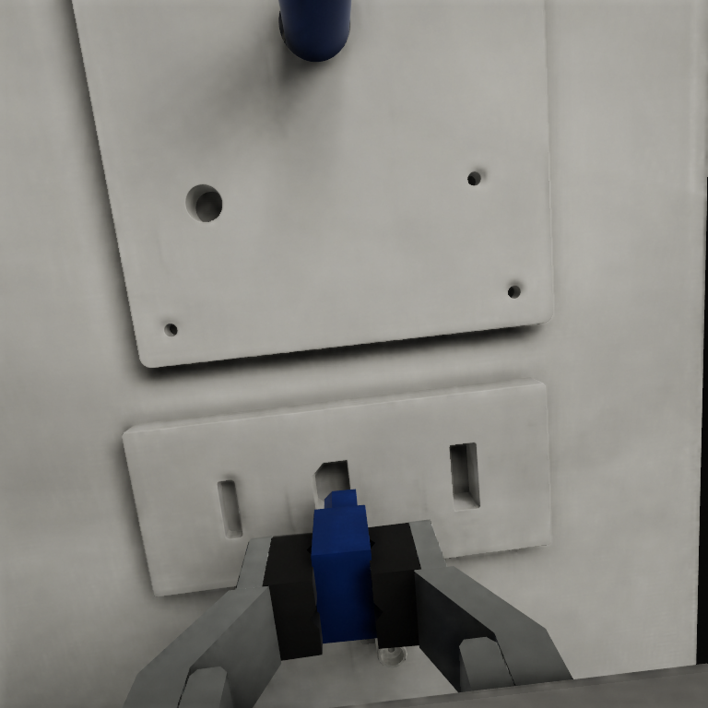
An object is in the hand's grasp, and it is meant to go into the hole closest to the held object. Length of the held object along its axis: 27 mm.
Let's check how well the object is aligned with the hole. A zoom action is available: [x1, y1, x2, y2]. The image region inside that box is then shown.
[230, 440, 440, 650]
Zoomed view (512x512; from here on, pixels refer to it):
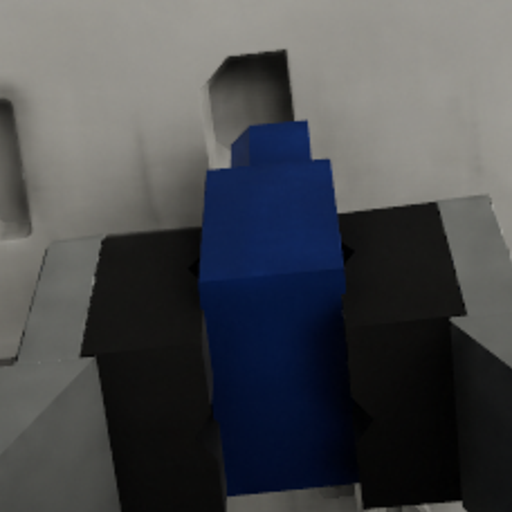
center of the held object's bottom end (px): [275, 194]
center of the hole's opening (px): [250, 132]
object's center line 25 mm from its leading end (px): [281, 370]
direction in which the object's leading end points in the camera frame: [-0.05, -0.24, 0.97]
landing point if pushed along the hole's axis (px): [272, 148]
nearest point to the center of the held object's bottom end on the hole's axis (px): [251, 176]
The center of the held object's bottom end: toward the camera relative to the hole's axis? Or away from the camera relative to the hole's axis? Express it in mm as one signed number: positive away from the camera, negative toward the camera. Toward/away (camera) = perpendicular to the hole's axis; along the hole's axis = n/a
2.1
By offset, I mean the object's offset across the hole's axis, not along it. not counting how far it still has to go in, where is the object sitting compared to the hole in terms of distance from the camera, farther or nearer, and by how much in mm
farther, 2.1 mm
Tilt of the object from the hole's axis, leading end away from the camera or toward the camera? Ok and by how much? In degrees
toward, 4 degrees
